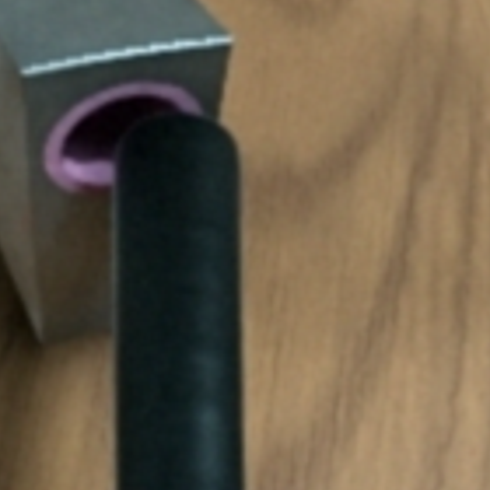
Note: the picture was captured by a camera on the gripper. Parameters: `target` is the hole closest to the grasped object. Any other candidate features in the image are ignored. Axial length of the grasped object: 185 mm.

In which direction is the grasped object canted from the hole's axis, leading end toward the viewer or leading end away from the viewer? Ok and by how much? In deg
10° away

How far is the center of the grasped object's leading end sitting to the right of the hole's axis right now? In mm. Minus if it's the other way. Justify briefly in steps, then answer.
Leading end at (177, 140), hole at (125, 140)
Gap along the axis ≈ 3.4 mm
Pushed straight in, it lands at (170, 129)
Its miss has a component of 43.5 px to the right
Scale that way ≈ 6.25 px/mm
Offset = 43.5 / 6.25 = 7.0 mm
So: 7.0

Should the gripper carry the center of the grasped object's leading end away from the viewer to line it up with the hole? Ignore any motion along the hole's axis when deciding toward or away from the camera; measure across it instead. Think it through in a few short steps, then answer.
Leading end at (177, 140), hole at (125, 140)
Gap along the axis ≈ 3.4 mm
Pushed straight in, it lands at (170, 129)
Its miss has a component of 13.1 px away from the viewer
Scale that way ≈ 4.35 px/mm
Offset = 13.1 / 4.35 = 3.0 mm
So: No
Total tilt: 22°
